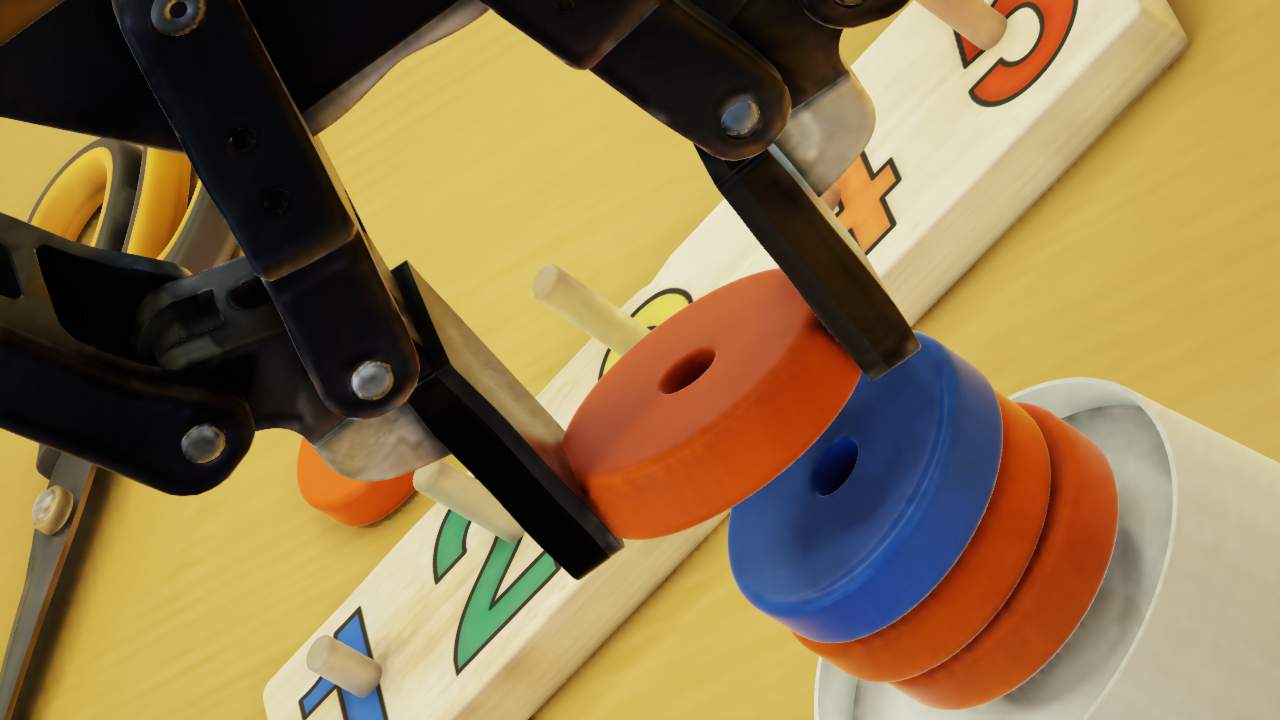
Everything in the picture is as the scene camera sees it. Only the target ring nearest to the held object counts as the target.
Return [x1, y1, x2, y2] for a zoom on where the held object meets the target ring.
[500, 10, 1210, 720]
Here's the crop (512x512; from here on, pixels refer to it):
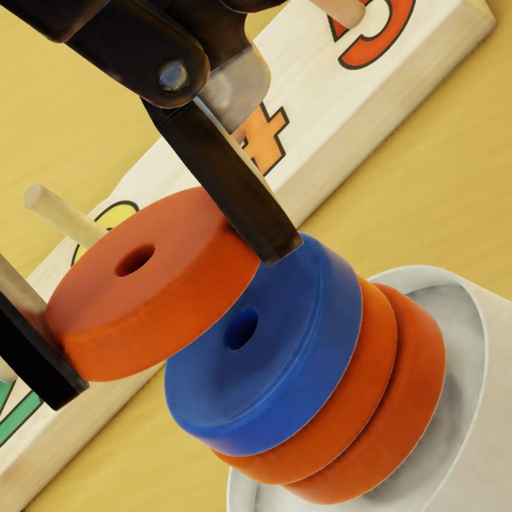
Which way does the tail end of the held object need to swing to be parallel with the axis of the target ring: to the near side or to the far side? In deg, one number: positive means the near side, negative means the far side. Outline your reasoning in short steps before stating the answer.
If it were straight, the held object would be seen about 59° from end-on
It's seen about 68° from end-on
Its tail end leans 68 - 59 = 9° to the far side, so its leading end points to the near side
Answer: +9
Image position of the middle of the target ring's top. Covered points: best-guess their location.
[239, 328]
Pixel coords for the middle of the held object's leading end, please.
[170, 305]
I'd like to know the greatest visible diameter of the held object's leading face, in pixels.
235 px
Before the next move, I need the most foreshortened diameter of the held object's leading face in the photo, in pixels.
88 px
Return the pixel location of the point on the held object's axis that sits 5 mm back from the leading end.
[152, 282]
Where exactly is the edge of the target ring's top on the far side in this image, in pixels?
[188, 296]
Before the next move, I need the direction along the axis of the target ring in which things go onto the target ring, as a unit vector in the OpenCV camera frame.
[0.73, 0.47, 0.50]
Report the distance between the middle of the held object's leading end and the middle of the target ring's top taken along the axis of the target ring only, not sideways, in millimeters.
13.8 mm
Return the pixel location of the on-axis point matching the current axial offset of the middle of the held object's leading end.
[178, 289]
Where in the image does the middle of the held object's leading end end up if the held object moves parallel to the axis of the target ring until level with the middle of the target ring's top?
[232, 345]
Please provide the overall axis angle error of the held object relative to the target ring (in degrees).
20°
